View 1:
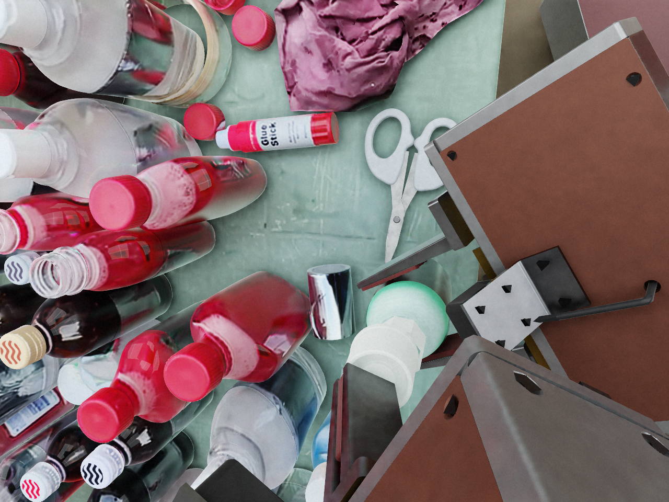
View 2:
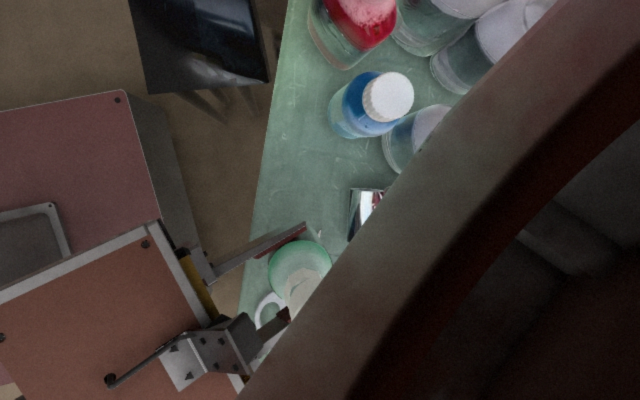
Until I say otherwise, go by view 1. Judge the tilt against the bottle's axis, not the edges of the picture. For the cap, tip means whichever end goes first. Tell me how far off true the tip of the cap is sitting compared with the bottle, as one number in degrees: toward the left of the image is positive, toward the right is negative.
2.6°
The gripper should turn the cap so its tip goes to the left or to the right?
So the tip goes to the right.
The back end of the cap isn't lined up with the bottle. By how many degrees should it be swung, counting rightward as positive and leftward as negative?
-2.6°
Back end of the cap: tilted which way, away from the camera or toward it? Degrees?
Away from the camera, 2.8°
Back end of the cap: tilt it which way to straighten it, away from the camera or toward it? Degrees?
Toward the camera, 2.8°
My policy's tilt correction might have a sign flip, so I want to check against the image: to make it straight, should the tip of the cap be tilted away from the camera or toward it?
The tip should be tilted away from the camera.
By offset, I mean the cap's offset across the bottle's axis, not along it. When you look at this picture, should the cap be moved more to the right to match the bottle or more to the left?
right
